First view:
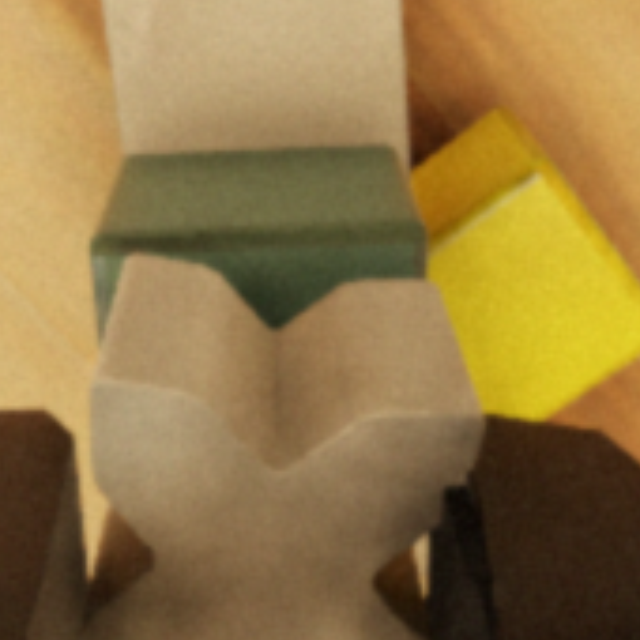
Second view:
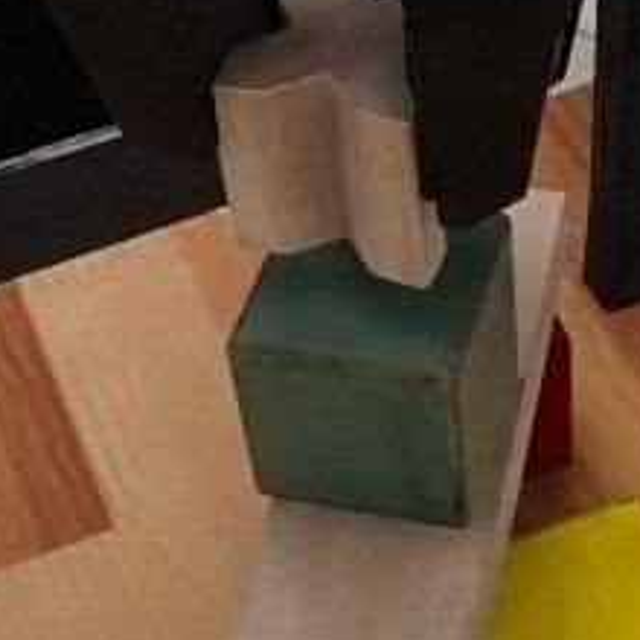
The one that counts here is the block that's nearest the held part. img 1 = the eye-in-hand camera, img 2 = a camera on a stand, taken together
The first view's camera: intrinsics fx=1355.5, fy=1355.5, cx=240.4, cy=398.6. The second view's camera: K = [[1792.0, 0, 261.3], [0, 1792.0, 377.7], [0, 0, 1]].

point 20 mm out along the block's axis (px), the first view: (266, 504)
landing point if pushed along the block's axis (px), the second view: (378, 259)
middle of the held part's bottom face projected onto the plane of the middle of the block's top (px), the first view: (264, 362)
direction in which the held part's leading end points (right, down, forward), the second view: [0.13, 0.67, 0.73]
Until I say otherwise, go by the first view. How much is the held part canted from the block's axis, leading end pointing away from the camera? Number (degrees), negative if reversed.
0
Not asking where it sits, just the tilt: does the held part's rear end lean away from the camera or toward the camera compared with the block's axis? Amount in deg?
0 degrees
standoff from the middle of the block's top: 0.98 cm
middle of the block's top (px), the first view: (263, 393)
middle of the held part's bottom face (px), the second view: (371, 200)
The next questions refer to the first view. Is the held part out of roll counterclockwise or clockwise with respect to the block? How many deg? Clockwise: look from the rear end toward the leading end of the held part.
8 degrees clockwise
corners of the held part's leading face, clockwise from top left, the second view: (322, 117), (505, 155), (426, 294), (234, 247)
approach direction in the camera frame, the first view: [0.00, -0.42, 0.91]
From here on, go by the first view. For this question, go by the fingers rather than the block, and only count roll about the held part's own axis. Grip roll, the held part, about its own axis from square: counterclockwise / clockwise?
clockwise
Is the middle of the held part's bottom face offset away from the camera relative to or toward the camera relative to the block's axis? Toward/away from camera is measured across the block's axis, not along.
toward
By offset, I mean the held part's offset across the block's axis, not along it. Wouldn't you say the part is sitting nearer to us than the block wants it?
Yes
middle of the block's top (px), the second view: (370, 276)
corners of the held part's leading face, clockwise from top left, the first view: (125, 249), (440, 280), (393, 555), (106, 528)
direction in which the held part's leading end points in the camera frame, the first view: [0.01, -0.42, 0.91]
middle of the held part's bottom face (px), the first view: (266, 409)
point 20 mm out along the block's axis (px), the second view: (355, 152)
